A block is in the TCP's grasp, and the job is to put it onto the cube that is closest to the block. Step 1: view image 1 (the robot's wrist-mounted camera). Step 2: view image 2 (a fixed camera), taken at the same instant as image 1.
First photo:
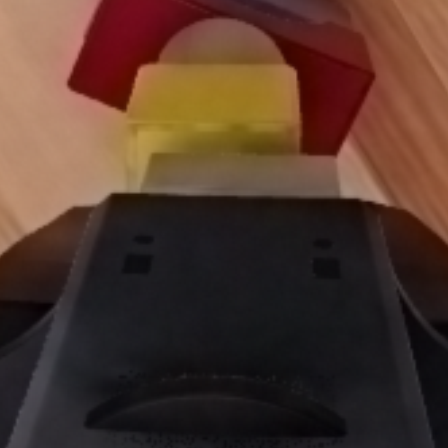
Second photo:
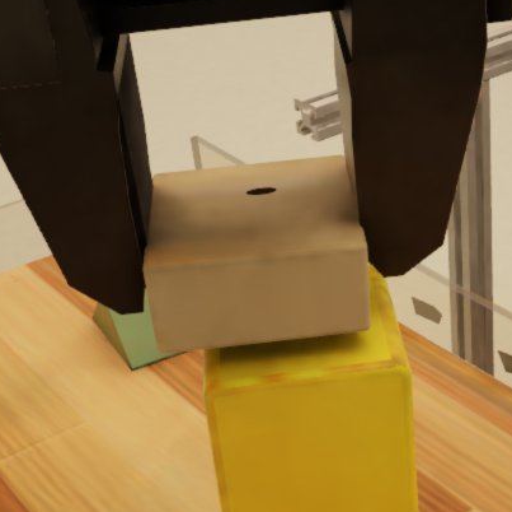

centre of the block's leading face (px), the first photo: [241, 234]
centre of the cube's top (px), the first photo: [210, 207]
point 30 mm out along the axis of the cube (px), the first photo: [201, 299]
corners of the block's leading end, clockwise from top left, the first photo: [149, 150], [336, 153], [327, 312], [150, 309]
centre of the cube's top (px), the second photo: [299, 317]
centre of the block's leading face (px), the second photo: [261, 290]
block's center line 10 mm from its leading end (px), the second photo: [253, 230]
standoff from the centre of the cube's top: 3.4 mm
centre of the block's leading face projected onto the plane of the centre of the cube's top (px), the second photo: [263, 310]
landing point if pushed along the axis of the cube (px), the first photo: [241, 225]
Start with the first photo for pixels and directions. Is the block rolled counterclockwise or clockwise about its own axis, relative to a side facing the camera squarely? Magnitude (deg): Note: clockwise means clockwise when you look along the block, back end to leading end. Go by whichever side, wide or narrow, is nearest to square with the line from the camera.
counterclockwise, 0.6°
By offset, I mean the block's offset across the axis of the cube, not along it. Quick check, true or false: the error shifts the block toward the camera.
False
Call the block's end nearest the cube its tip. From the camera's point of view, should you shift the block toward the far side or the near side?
The near side
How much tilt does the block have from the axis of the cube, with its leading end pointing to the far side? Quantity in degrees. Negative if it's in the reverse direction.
+0.8
